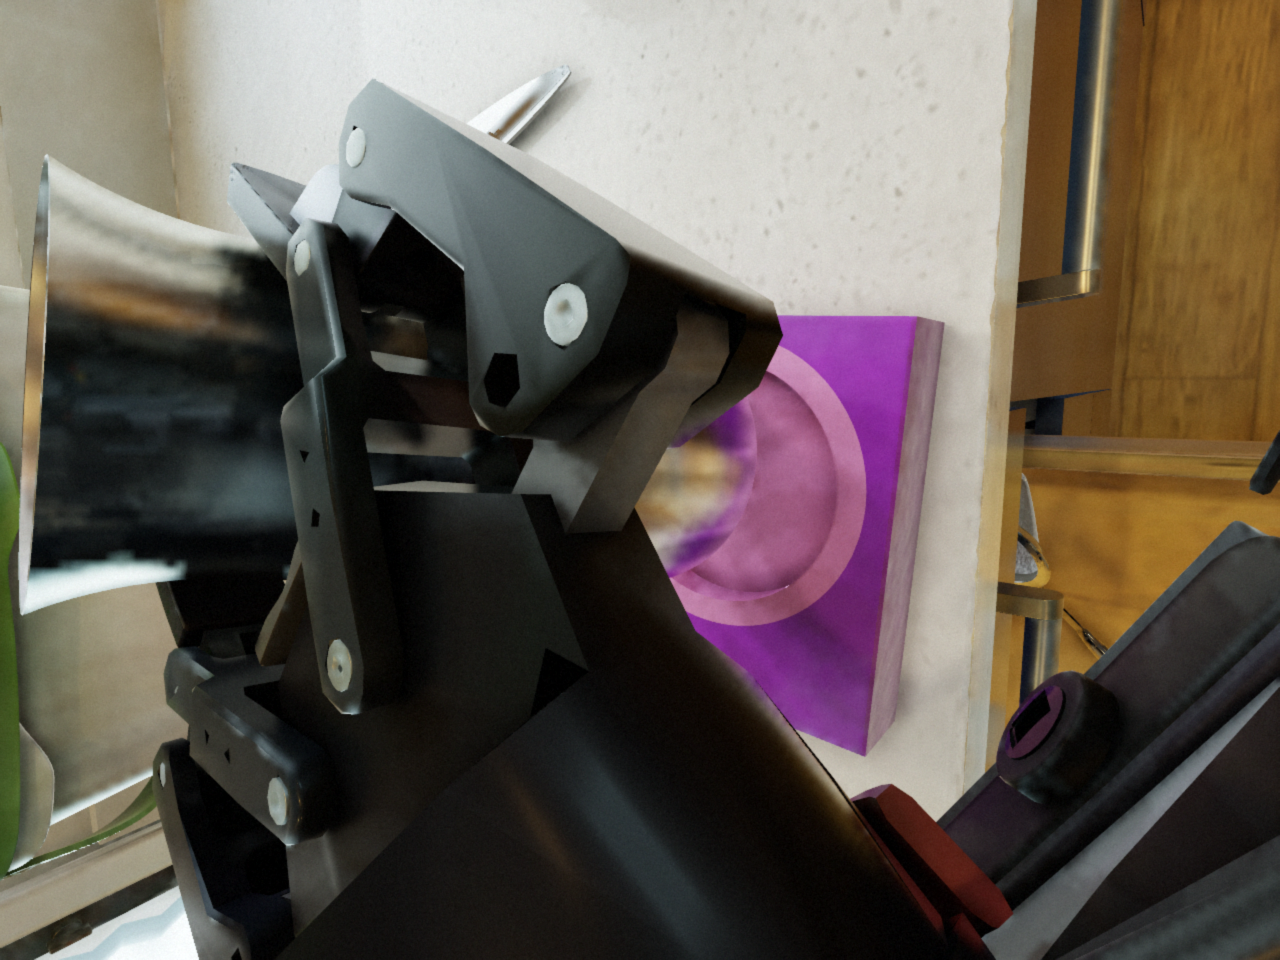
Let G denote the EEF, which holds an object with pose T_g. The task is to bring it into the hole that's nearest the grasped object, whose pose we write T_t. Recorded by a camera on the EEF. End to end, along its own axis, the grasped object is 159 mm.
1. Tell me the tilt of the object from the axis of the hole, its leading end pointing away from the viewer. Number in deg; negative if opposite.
-6
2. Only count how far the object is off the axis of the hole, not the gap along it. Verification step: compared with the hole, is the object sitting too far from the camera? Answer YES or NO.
YES
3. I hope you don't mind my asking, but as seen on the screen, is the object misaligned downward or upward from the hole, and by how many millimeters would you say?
Upward, 11.9 mm
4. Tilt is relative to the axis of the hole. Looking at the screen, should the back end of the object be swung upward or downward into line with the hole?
downward
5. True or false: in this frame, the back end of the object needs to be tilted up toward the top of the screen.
False
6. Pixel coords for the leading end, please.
[664, 457]
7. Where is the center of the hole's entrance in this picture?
[717, 482]
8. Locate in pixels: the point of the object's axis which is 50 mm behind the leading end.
[541, 445]
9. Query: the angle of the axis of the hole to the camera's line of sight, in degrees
32°
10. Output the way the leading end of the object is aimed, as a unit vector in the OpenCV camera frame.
[0.72, 0.04, 0.69]
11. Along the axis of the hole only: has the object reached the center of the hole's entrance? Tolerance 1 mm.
No
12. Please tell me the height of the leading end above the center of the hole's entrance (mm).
21.7 mm
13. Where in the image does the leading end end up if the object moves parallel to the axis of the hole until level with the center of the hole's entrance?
[700, 452]
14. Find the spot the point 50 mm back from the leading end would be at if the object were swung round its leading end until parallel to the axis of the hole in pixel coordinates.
[558, 474]
